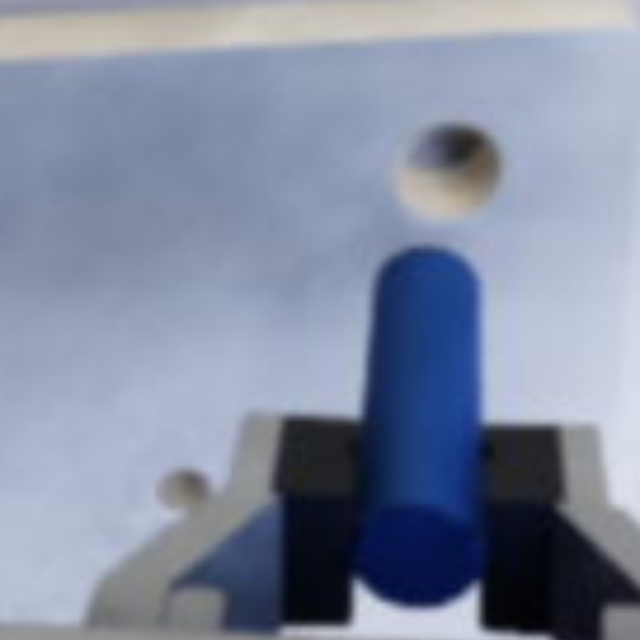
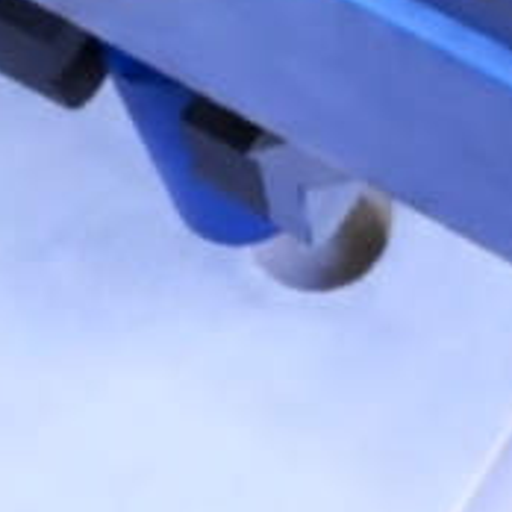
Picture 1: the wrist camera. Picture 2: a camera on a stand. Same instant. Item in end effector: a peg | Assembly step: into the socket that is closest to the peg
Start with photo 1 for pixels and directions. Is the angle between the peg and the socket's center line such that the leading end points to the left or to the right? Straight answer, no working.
right
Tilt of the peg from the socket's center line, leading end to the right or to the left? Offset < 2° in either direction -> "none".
right
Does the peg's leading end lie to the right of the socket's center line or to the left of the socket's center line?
left
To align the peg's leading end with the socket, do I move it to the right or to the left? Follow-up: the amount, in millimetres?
7 mm right
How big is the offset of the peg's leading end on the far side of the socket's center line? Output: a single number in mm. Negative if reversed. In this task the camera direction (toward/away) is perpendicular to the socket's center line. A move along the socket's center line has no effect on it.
4
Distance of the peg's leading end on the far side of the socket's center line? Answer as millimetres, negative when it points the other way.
4
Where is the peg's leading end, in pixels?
(427, 289)
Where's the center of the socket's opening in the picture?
(447, 172)
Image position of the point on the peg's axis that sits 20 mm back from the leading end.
(423, 384)
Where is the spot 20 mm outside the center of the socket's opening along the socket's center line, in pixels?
(468, 247)
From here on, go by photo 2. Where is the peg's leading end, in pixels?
(240, 179)
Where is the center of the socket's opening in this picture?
(314, 217)
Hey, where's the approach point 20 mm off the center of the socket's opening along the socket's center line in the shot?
(317, 170)
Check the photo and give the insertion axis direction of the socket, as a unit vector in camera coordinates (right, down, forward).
[0.05, 0.27, 0.96]
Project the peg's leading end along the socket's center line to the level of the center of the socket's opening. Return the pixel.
(240, 229)
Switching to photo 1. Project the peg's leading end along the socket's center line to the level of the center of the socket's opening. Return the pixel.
(407, 205)
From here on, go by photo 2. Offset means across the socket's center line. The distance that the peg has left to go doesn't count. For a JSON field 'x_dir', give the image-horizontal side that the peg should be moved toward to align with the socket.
right
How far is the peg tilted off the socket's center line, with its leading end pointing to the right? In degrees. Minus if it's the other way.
8.5
